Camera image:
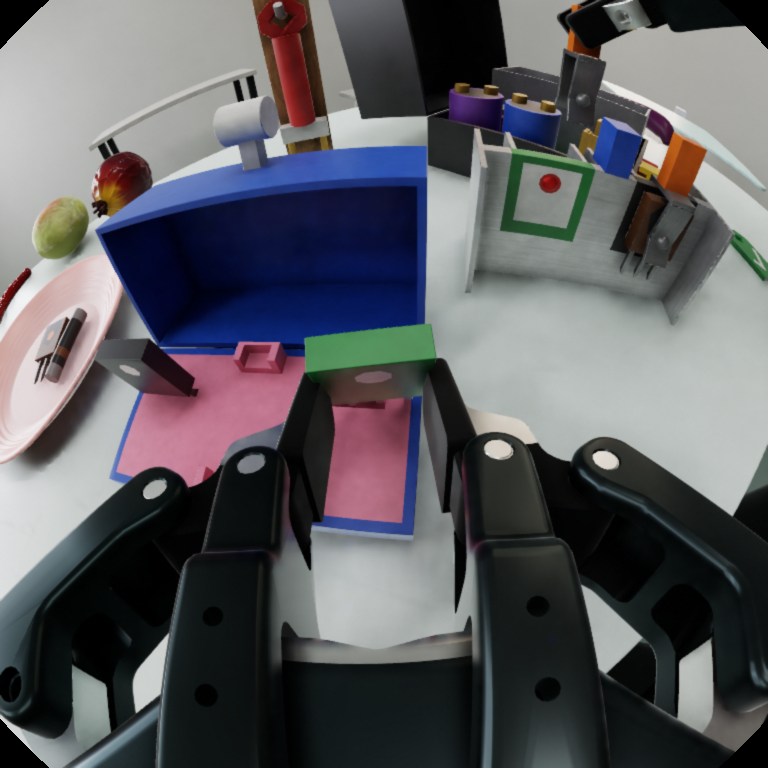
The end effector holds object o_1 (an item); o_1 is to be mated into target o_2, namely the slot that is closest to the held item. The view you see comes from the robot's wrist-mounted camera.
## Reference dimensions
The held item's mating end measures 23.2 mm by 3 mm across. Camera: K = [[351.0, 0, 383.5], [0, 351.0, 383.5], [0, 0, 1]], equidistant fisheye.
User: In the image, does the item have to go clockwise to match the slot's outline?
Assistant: Yes.
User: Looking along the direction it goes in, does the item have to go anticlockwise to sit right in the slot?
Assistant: No
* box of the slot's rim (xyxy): [321, 396, 385, 409]
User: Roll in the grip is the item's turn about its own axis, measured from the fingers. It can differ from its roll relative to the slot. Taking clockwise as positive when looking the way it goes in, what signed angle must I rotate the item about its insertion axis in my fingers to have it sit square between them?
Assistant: 2°
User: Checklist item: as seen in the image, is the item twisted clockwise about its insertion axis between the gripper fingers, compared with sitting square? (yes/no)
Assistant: No
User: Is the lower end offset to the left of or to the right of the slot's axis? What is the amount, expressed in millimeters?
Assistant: 10.4 mm right
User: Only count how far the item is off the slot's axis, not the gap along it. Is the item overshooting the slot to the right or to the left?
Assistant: right
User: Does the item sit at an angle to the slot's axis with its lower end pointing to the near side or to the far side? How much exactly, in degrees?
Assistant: 15 degrees to the far side
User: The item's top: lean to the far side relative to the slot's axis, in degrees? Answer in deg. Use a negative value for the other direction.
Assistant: -15
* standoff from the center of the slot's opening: 1.2 mm
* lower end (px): (381, 401)
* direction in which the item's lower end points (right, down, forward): [0.04, 0.28, 0.96]
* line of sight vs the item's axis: 14 degrees
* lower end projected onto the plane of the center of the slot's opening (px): (381, 402)
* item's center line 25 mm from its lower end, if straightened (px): (374, 364)
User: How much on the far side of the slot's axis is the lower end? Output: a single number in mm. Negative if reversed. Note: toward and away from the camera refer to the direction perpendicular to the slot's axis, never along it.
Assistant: -2.9
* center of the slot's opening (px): (353, 402)
